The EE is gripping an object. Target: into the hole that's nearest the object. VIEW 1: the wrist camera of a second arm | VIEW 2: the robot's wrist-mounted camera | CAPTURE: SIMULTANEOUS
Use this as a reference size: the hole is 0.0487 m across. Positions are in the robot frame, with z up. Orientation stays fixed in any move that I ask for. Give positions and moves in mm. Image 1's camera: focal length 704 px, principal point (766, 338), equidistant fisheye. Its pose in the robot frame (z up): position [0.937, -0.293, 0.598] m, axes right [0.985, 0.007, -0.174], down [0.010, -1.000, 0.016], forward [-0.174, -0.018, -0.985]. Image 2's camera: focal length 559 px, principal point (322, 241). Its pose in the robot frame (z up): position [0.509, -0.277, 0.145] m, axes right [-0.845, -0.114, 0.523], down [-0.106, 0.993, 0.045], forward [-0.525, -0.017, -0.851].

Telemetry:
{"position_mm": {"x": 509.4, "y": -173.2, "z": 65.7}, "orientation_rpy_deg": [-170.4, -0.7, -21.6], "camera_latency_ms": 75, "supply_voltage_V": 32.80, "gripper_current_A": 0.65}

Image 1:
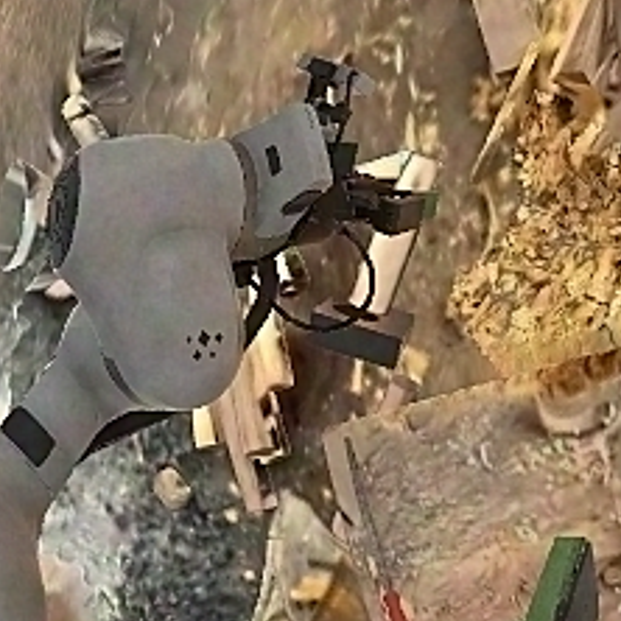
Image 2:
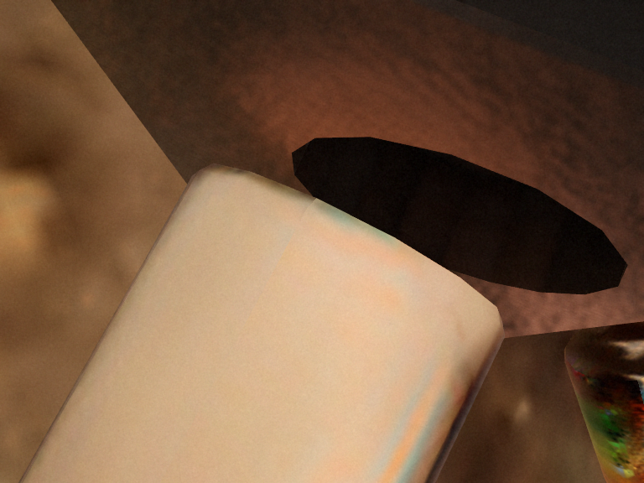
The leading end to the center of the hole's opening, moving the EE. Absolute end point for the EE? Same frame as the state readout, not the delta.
{"x": 492.6, "y": -178.1, "z": 65.0}
